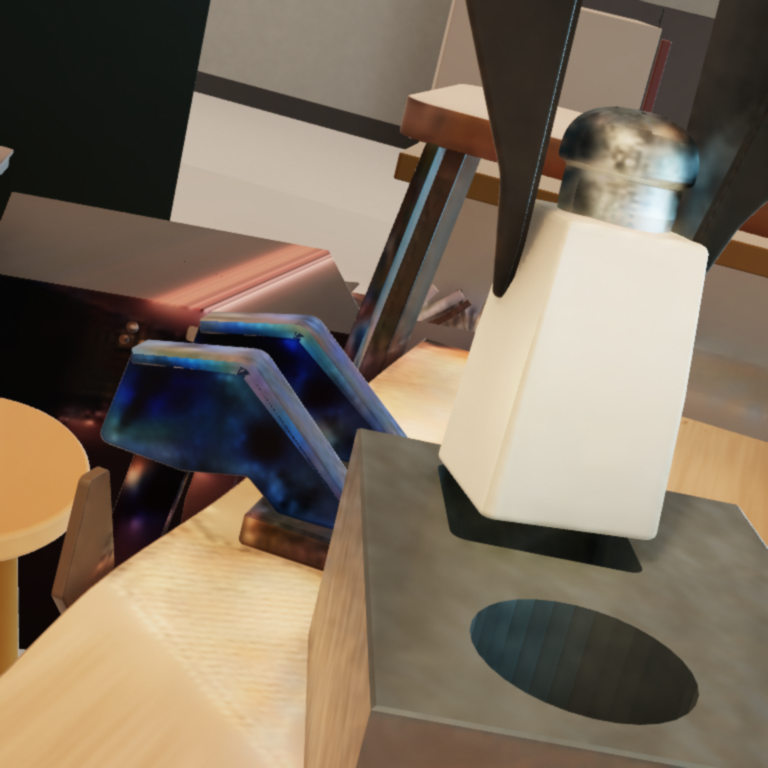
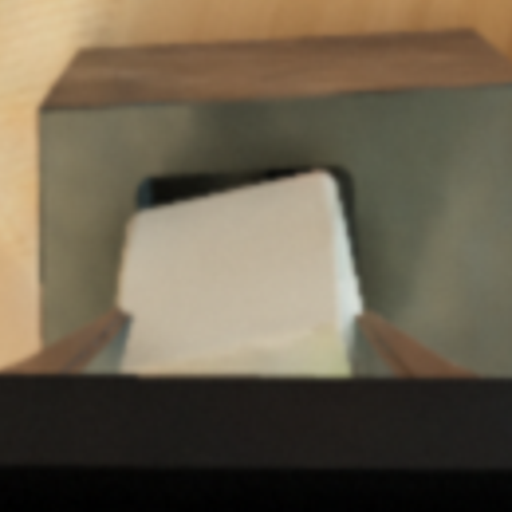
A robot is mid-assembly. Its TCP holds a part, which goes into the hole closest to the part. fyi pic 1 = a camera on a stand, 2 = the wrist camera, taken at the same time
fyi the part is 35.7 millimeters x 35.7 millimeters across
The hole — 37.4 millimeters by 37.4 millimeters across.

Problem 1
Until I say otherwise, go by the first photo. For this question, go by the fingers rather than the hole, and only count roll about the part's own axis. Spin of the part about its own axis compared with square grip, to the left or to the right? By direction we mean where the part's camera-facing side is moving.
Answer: right

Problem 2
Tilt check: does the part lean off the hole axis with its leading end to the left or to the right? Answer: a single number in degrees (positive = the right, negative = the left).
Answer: 1

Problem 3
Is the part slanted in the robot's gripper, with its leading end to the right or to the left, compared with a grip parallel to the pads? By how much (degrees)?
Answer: 1 degree left

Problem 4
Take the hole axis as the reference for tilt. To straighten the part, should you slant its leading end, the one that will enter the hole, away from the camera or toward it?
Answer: away

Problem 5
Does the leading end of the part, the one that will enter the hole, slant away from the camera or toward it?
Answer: toward

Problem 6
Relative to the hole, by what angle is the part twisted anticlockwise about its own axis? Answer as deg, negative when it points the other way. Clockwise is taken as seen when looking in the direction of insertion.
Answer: 9
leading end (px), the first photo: [541, 497]
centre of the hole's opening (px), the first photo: [535, 515]
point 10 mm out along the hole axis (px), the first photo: [548, 469]
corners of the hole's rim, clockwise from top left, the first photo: [436, 462], [607, 496], [645, 575], [451, 537]
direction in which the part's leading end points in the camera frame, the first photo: [-0.21, 0.95, 0.23]
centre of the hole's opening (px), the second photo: [249, 287]
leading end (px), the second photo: [250, 303]
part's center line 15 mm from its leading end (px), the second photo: [250, 339]
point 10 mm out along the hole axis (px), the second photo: [250, 314]
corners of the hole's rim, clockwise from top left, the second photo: [135, 177], [352, 165], [366, 401], [142, 414]
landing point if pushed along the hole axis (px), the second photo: [250, 292]
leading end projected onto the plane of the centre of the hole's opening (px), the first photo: [536, 517]

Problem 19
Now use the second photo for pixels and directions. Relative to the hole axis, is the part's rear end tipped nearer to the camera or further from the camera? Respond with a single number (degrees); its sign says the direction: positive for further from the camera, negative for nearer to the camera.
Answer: -4
